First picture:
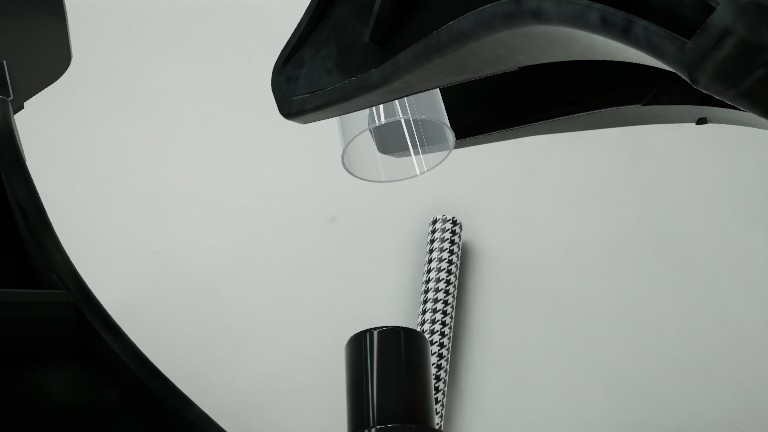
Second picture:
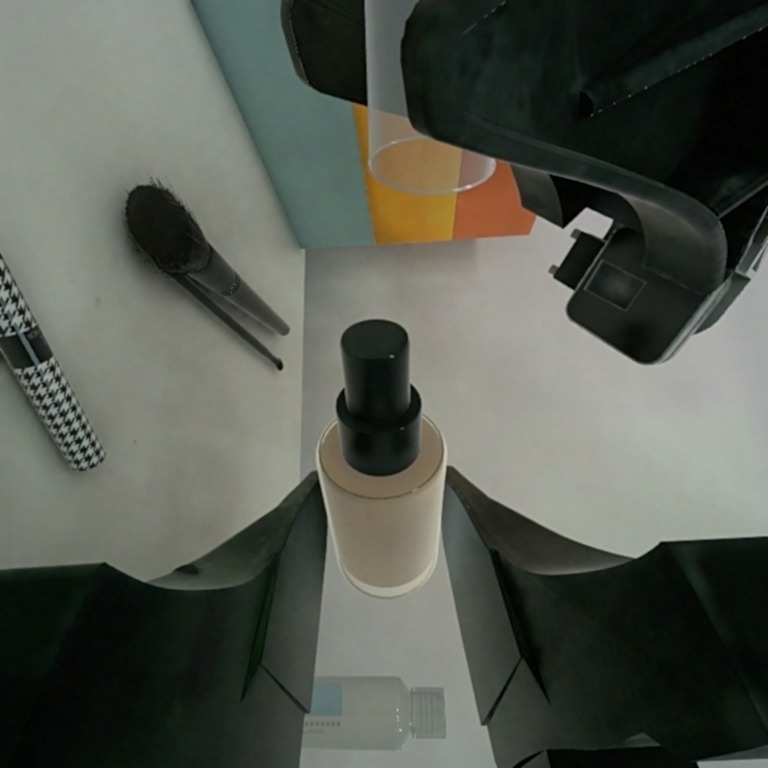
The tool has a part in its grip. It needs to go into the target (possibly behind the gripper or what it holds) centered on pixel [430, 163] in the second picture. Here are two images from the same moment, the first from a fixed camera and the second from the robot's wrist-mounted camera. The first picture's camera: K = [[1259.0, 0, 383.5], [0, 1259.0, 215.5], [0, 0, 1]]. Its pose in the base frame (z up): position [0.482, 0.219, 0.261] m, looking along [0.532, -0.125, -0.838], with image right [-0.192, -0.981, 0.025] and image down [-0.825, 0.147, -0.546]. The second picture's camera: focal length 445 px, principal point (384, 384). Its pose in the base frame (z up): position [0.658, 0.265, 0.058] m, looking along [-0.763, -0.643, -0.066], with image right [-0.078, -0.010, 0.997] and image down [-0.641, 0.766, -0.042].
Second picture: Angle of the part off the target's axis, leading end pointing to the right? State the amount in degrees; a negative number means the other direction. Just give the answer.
0

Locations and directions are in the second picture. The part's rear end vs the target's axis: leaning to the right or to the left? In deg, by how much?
0°

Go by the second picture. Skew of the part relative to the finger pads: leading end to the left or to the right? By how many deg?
0°

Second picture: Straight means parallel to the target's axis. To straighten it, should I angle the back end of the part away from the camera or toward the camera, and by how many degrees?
Away from the camera, 8 degrees

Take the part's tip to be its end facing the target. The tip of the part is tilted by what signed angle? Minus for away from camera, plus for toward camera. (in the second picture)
-8°

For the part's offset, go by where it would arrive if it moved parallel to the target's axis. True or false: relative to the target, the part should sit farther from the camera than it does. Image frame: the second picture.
True
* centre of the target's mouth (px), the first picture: (398, 151)
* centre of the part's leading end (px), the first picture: (386, 341)
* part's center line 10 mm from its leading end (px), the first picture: (389, 390)
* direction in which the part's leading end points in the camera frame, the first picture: [-0.05, -0.86, 0.51]
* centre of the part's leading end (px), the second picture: (374, 336)
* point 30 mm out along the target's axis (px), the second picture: (424, 296)
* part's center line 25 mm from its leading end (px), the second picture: (379, 413)
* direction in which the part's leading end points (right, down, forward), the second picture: [-0.03, -0.74, -0.67]
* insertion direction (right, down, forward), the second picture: [-0.03, -0.64, -0.77]
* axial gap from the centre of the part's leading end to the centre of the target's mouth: 34 mm
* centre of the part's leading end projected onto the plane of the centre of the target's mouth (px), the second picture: (365, 188)
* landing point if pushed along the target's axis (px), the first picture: (354, 188)
